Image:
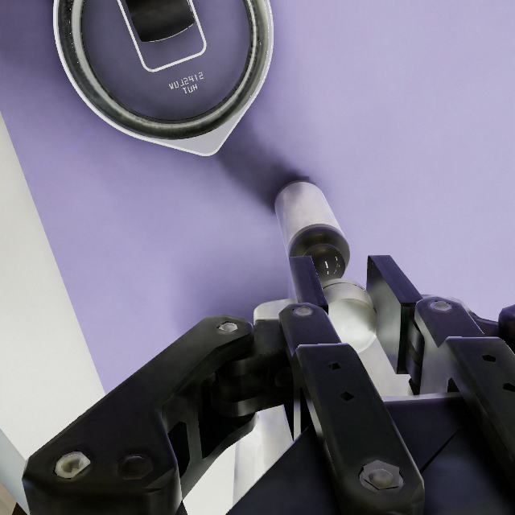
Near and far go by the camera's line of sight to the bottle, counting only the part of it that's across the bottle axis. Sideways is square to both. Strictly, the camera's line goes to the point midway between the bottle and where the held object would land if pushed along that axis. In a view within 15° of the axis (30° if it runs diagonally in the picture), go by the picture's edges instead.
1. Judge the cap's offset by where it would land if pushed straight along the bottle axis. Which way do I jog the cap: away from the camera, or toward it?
toward
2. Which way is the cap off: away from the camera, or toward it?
away
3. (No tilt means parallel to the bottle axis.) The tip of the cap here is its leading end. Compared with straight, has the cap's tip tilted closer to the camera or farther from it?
Farther from the camera.
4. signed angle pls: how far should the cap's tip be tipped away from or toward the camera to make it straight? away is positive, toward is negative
-4°
